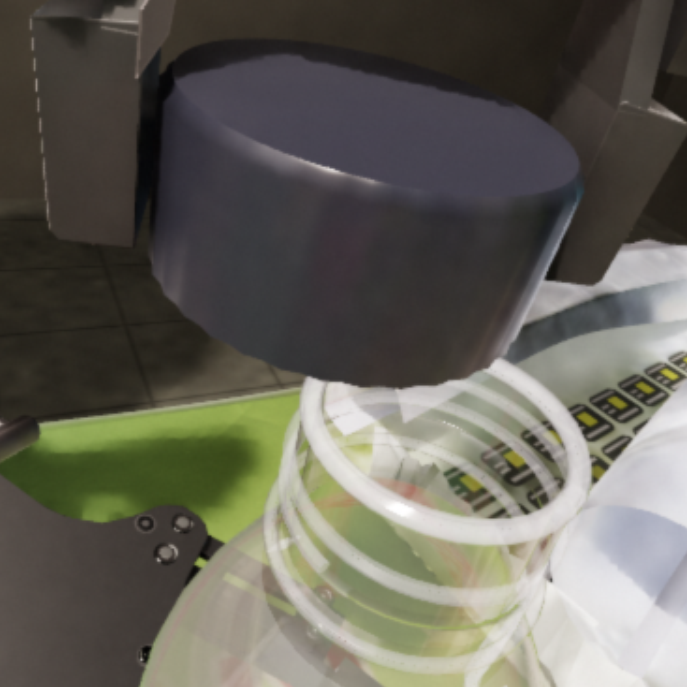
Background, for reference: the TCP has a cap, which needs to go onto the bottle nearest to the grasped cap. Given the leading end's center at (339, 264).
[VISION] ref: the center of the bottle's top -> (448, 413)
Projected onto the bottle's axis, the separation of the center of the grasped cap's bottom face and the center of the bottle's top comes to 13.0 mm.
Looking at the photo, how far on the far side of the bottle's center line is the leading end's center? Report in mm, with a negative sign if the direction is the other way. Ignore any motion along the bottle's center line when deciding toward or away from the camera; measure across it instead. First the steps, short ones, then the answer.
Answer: Leading end at (339, 264), bottle at (448, 413)
Gap along the axis ≈ 13.0 mm
Pushed straight on, it lands at (318, 359)
Its miss has a component of 14.1 px away from the camera
Scale that way ≈ 5.07 px/mm
Offset = 14.1 / 5.07 = 2.8 mm
Answer: +2.8
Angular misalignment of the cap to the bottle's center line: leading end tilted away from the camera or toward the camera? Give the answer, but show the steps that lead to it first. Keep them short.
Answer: If it were straight, the cap would be seen about 63° from end-on
It's seen about 61° from end-on
Its tail end leans 63 - 61 = 2° toward the camera, so its leading end points away from the camera
Answer: Away
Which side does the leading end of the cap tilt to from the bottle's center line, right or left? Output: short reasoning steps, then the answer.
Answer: Leading end at (339, 264)
10 mm back along its center line: (360, 179)
If it were straight, that would be at (358, 177)
The difference has a component of 3.0 px right
At about 9.88 px/mm, that's 3.0 / 9.88 = 0.3 mm
Its tail end leans asin(0.3 / 10) = 2° that way, so its leading end points left
Answer: Left
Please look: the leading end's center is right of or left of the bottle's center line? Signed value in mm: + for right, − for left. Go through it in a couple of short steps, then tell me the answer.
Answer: Leading end at (339, 264), bottle at (448, 413)
Gap along the axis ≈ 13.0 mm
Pushed straight on, it lands at (318, 359)
Its miss has a component of 140.3 px left
Scale that way ≈ 8.65 px/mm
Offset = 140.3 / 8.65 = 16.2 mm
Answer: -16.2
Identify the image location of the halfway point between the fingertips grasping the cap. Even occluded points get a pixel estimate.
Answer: (350, 207)
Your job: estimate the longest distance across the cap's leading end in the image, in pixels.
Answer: 378 px
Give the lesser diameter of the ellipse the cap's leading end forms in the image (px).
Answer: 190 px
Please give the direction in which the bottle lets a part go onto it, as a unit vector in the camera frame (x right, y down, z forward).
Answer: [-0.19, 0.83, 0.53]
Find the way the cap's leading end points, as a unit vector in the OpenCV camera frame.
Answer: [-0.21, 0.80, 0.57]
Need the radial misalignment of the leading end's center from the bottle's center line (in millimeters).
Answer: 16.5 mm
